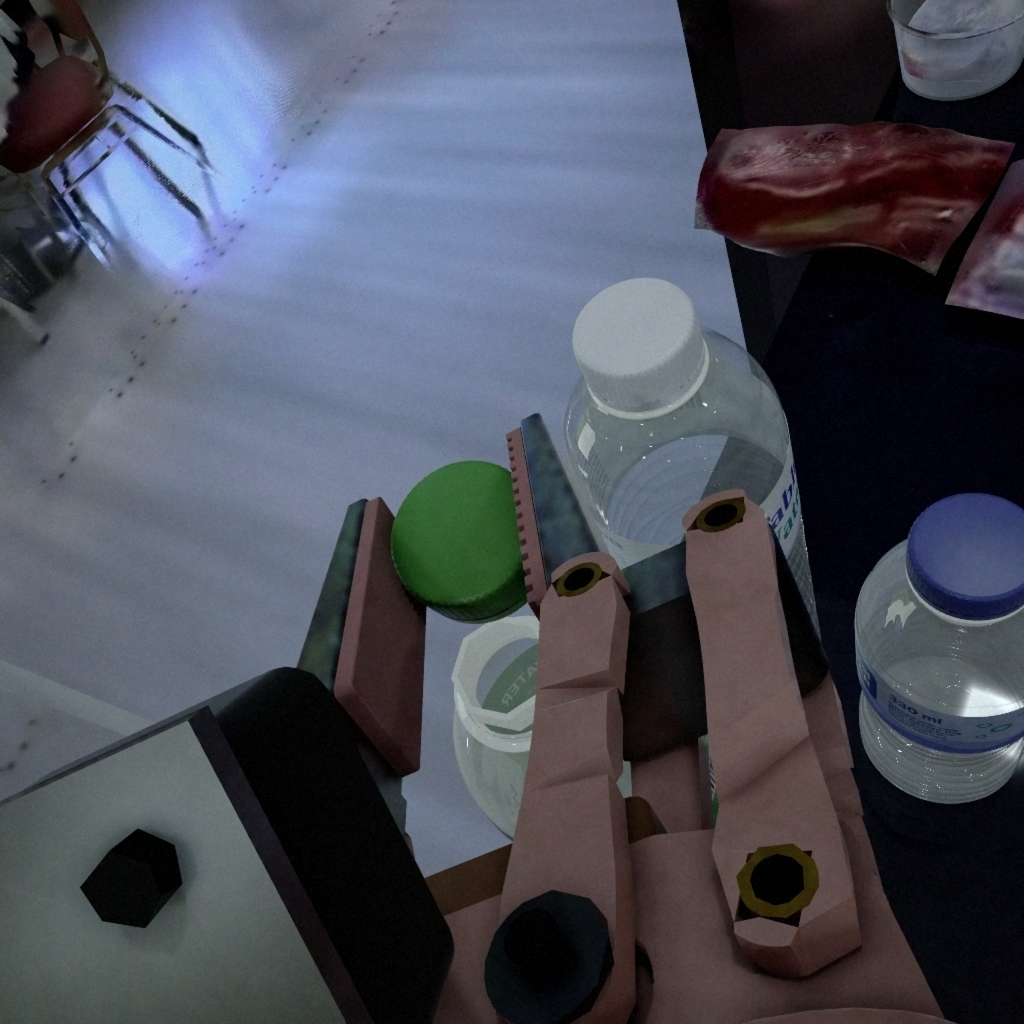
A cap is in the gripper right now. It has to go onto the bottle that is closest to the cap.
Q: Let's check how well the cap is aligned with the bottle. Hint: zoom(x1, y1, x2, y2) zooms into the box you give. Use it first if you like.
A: zoom(340, 370, 710, 740)
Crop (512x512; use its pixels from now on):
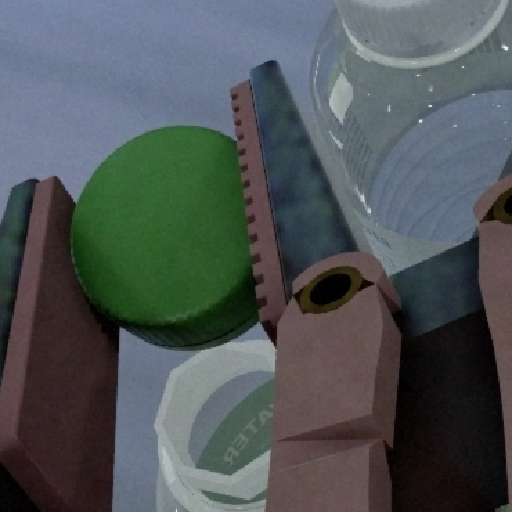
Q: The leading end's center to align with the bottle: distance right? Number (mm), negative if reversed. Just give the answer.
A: -6.7
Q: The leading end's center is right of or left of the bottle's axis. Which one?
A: right
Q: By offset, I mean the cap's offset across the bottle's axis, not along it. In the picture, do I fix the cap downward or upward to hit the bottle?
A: Fix it downward in the picture.
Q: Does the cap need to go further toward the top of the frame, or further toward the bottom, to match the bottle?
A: Further toward the bottom
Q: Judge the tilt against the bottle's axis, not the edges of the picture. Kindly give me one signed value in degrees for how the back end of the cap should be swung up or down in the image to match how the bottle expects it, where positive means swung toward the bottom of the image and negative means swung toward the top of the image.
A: -7.2°
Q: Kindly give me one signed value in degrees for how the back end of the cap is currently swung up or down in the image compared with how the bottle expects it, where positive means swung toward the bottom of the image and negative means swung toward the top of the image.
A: +7.2°
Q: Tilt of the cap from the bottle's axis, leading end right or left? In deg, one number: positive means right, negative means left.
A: 0.1
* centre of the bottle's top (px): [224, 409]
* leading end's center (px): [196, 249]
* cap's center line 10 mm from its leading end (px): [168, 225]
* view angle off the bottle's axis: 28.4°
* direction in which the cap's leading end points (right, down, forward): [0.34, 0.36, 0.87]
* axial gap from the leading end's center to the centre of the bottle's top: 29.0 mm
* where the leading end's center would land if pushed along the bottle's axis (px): [264, 329]
